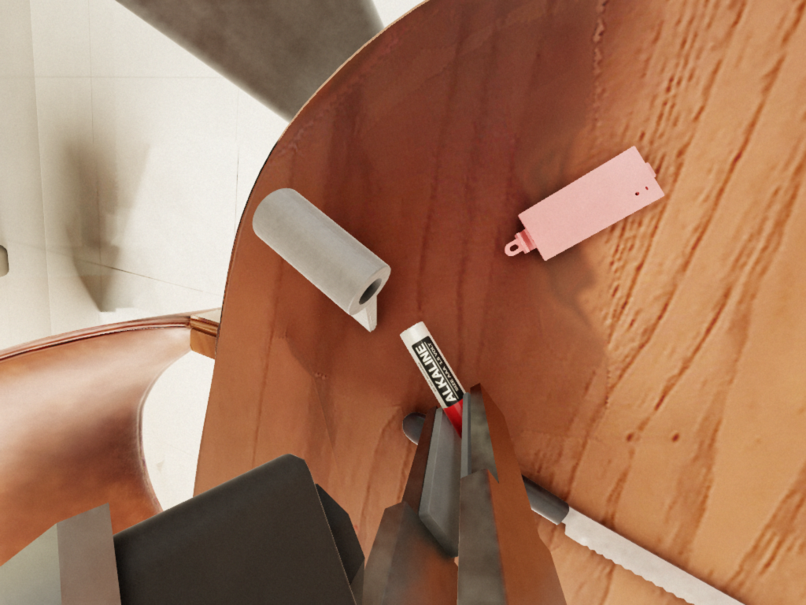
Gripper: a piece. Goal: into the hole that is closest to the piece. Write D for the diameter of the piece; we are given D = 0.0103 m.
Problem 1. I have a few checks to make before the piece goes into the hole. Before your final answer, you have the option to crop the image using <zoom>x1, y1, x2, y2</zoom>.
<zoom>310, 210, 510, 410</zoom>
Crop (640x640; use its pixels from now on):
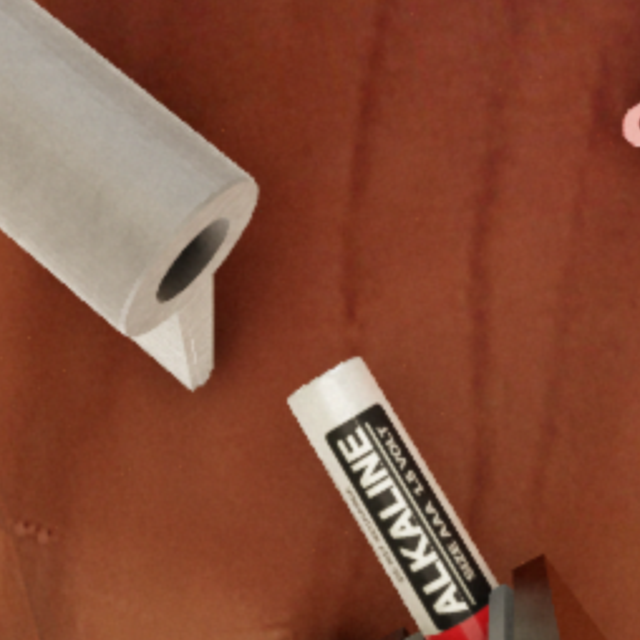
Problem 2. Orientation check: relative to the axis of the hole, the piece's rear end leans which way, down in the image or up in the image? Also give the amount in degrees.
19 degrees down
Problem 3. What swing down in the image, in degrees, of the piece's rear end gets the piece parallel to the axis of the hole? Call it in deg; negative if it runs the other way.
-19
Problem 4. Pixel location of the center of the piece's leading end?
(322, 376)
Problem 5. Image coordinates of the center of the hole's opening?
(193, 260)
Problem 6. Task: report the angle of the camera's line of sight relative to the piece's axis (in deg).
86
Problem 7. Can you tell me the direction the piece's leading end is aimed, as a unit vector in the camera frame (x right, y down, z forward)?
[-0.51, -0.85, 0.15]
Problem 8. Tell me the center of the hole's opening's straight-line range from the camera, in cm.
10.9 cm
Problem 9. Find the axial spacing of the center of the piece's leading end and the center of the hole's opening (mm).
20.5
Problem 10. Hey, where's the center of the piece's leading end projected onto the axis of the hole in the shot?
(325, 370)
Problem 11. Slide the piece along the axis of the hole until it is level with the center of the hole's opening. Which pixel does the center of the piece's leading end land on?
(194, 269)
